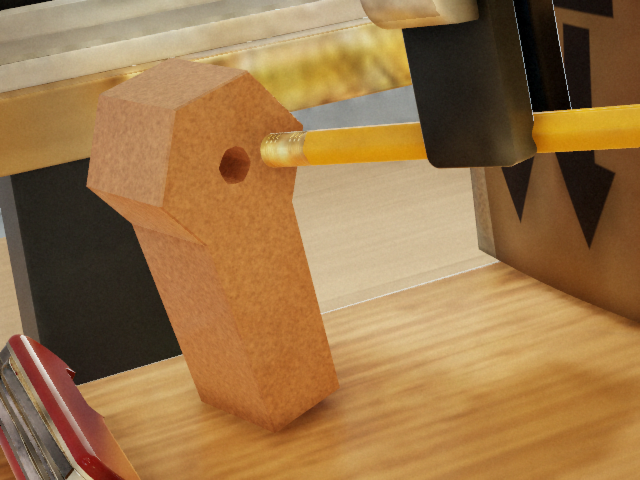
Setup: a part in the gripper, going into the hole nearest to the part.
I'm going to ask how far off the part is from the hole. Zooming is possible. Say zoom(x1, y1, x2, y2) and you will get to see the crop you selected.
zoom(200, 20, 410, 230)
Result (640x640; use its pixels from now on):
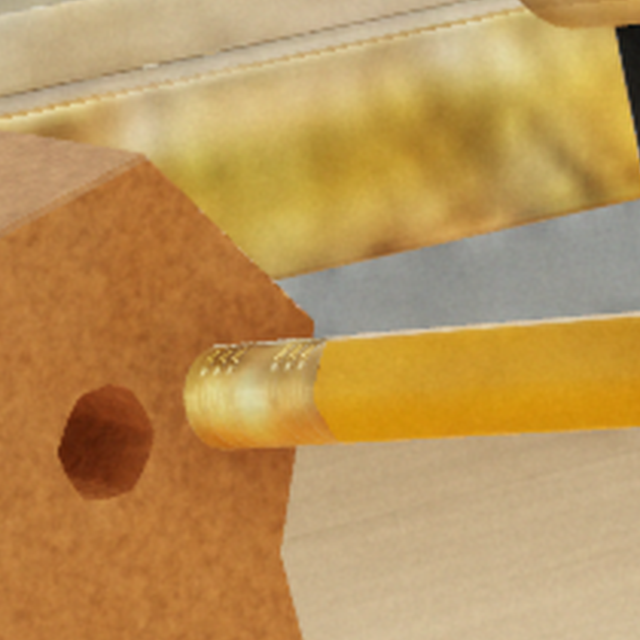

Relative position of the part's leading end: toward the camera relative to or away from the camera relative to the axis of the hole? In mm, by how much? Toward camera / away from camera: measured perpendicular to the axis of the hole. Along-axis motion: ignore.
Toward, 1 mm

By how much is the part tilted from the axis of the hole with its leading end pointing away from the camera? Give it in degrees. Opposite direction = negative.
-1

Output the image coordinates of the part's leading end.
(222, 395)

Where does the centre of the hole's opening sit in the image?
(106, 443)

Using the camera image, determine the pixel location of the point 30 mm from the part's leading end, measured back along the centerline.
(528, 375)

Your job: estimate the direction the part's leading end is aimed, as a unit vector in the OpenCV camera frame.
[-0.69, 0.00, 0.73]

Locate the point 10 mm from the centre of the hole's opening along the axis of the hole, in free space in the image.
(191, 463)

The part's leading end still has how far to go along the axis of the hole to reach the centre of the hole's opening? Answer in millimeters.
13 mm

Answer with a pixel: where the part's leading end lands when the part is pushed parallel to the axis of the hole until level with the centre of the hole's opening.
(109, 370)

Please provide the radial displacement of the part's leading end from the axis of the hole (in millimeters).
5 mm
